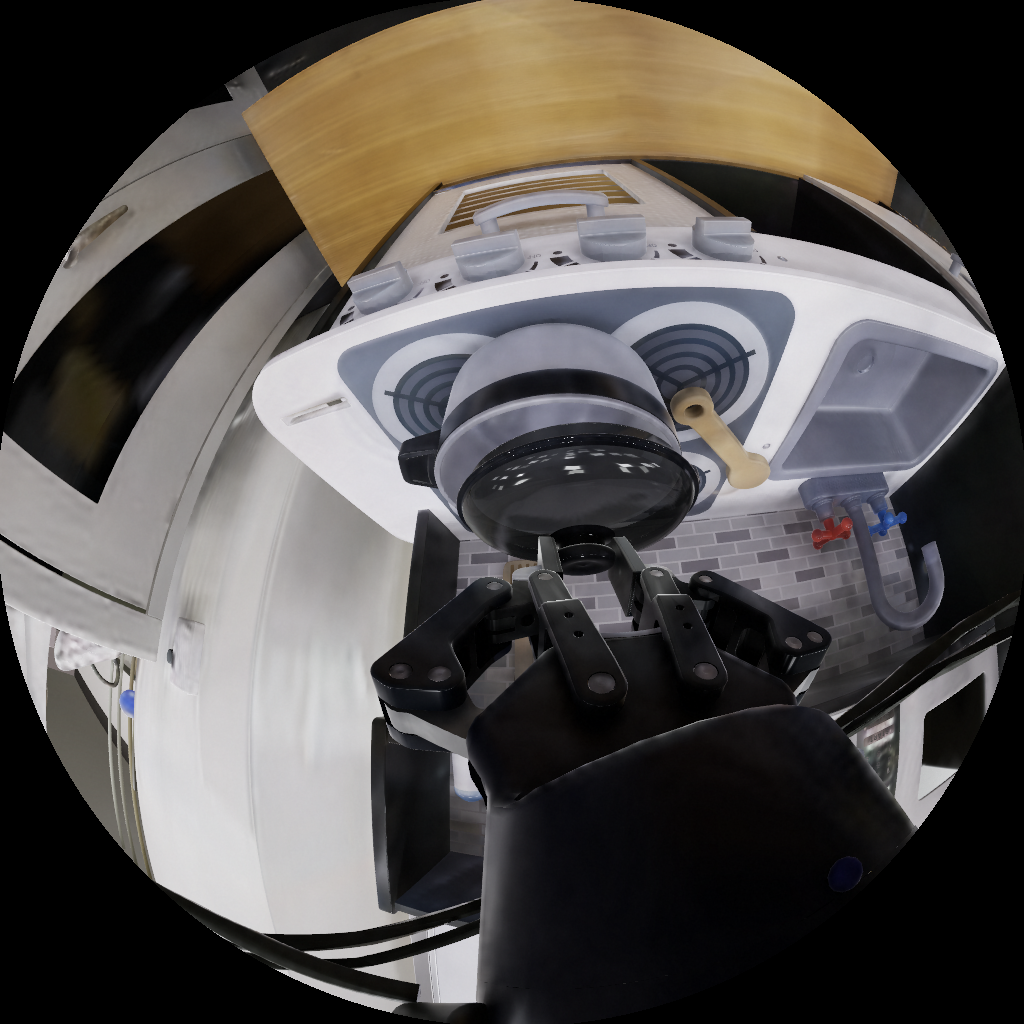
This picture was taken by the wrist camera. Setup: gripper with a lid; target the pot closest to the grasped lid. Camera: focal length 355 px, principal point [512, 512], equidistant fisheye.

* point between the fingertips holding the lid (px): [580, 554]
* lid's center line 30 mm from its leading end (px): [582, 549]
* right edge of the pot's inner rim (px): [674, 478]
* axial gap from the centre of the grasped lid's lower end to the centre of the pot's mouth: 2.6 mm
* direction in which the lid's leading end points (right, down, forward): [0.01, -0.89, 0.45]
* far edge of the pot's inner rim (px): [564, 531]
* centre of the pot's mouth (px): [559, 485]
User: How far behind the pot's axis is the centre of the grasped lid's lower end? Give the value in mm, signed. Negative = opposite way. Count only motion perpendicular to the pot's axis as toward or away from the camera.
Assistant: 4.4
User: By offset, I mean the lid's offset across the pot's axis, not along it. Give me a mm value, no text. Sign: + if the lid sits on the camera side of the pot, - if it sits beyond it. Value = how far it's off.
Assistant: -4.4
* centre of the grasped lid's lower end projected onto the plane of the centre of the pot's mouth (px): [577, 489]
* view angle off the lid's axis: 60.7 deg
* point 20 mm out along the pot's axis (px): [561, 522]
